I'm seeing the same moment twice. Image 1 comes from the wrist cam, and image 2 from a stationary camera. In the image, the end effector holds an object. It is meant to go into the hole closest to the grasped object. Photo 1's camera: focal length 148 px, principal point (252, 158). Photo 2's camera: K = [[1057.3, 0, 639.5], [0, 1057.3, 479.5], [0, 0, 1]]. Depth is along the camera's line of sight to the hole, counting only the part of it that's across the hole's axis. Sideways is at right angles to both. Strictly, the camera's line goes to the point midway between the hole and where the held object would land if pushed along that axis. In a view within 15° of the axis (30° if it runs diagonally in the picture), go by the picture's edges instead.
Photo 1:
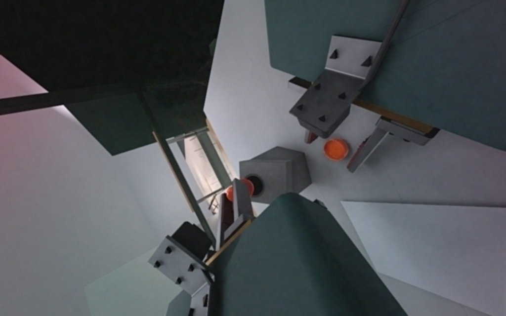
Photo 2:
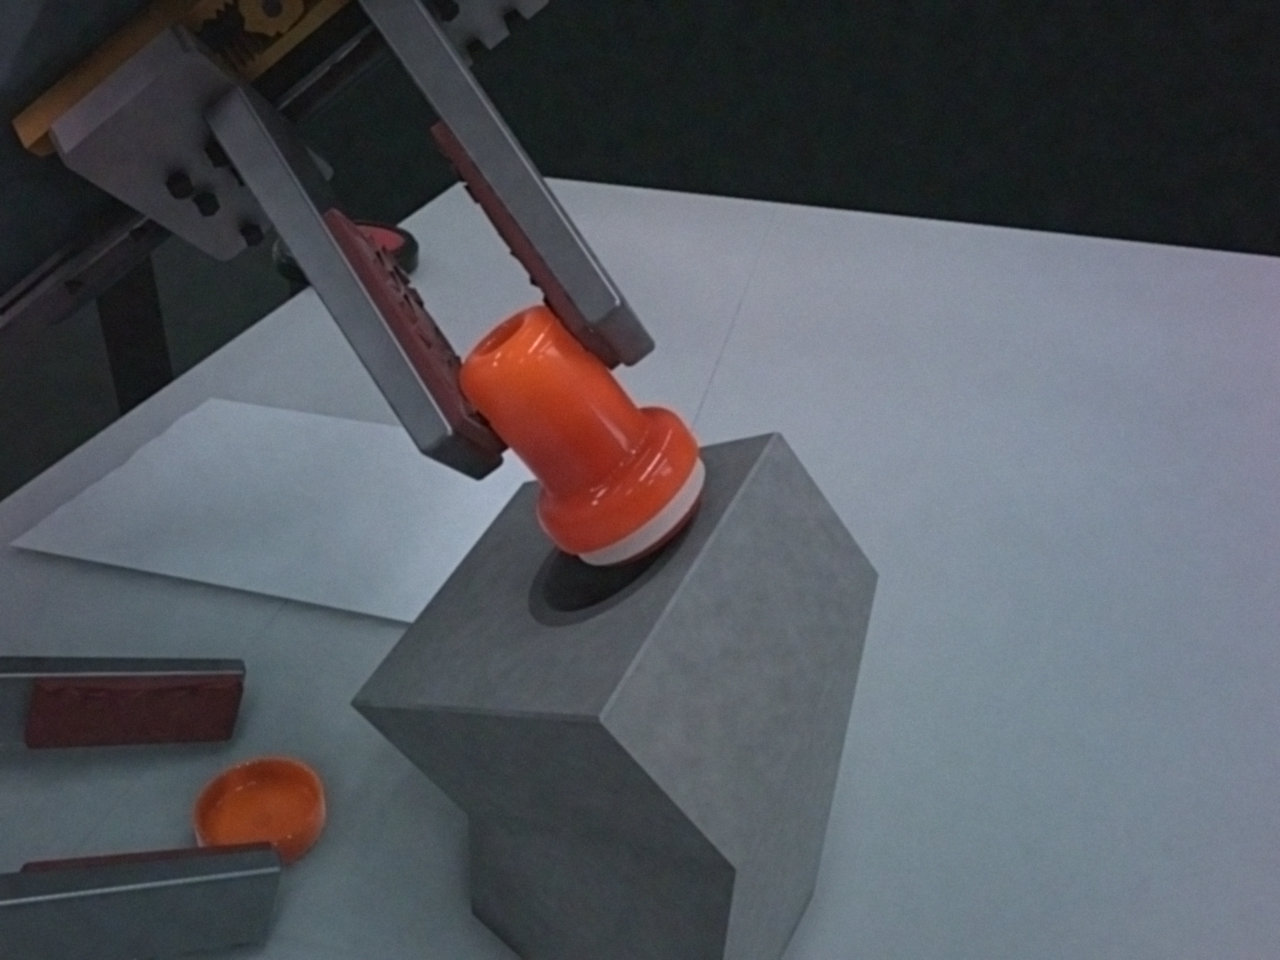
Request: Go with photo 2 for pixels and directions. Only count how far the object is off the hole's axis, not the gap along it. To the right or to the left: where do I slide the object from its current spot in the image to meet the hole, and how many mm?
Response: To the left, 7 mm
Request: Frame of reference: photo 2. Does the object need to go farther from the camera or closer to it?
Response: Farther from the camera, by 6 mm.
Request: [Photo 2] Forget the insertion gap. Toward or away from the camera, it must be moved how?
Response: Away from the camera
